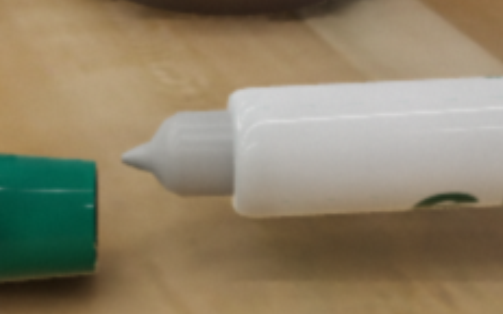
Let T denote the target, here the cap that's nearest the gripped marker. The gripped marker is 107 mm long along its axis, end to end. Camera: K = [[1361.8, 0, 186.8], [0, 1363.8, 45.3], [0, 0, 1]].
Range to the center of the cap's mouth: 18.5 cm
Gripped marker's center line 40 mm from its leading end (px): (412, 144)
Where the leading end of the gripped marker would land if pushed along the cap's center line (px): (96, 158)
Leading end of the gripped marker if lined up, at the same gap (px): (121, 216)
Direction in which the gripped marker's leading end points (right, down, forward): [-1.00, 0.05, -0.03]
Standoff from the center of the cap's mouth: 3.4 mm
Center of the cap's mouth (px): (96, 216)
